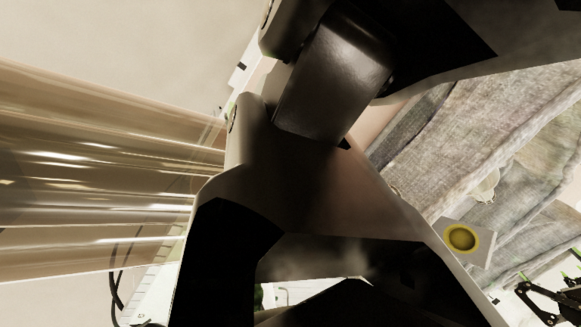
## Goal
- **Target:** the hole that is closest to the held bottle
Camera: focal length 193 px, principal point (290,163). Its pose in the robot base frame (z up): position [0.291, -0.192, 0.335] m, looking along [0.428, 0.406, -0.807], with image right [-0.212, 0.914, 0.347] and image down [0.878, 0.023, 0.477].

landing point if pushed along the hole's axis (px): (462,233)
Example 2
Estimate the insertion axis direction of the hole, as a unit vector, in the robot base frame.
[0.34, 0.94, 0.00]
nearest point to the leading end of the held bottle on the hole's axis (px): (382,209)
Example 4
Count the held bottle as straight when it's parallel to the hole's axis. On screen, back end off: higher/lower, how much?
Lower, 9°
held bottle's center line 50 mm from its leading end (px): (343,196)
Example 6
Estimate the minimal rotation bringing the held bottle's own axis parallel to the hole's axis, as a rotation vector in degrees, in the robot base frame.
[5, -2, -8]
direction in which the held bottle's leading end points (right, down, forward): [0.81, 0.16, 0.56]
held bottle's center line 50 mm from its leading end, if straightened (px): (345,183)
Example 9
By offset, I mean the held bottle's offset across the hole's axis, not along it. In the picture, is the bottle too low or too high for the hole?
It's too high in the picture.
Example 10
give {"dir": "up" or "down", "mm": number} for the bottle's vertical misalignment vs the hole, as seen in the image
{"dir": "up", "mm": 5.7}
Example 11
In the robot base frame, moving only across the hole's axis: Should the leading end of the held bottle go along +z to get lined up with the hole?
yes
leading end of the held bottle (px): (386,200)
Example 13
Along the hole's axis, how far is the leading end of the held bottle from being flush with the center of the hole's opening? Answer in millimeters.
Unclear when looking along the axis: probably 153 to 188 mm. A look from the side would help.
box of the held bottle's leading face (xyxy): [371, 184, 404, 217]
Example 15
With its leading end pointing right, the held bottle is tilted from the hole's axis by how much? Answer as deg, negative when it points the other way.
4
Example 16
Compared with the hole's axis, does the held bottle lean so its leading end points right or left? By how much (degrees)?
right, 4°
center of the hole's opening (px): (460,238)
